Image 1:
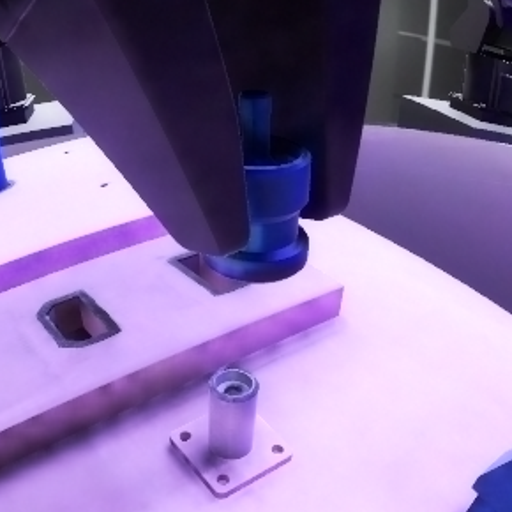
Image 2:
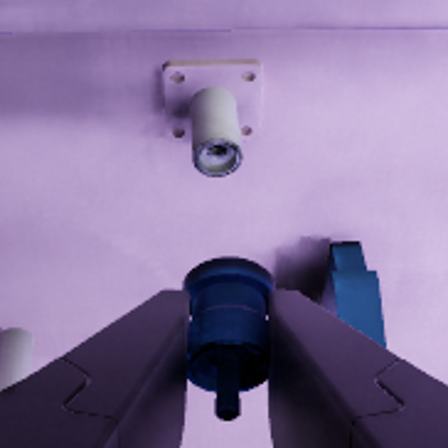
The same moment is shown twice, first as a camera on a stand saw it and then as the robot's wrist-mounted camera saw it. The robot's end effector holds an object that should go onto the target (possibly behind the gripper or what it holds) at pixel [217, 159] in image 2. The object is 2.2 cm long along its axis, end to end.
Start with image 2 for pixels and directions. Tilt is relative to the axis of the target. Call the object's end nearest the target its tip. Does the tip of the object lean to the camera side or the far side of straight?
It leans to the camera side, by 3°.

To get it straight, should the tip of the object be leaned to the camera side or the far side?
Lean it 3° to the far side.

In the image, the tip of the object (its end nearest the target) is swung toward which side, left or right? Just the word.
right

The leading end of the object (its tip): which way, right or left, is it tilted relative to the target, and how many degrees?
Right, 5°

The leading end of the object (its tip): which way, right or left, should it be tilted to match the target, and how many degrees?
Left, 5°

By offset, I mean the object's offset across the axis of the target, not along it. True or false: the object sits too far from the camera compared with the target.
True

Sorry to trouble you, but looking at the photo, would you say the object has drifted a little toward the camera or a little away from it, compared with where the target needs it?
away

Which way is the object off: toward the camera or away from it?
Away from the camera, 3 mm.
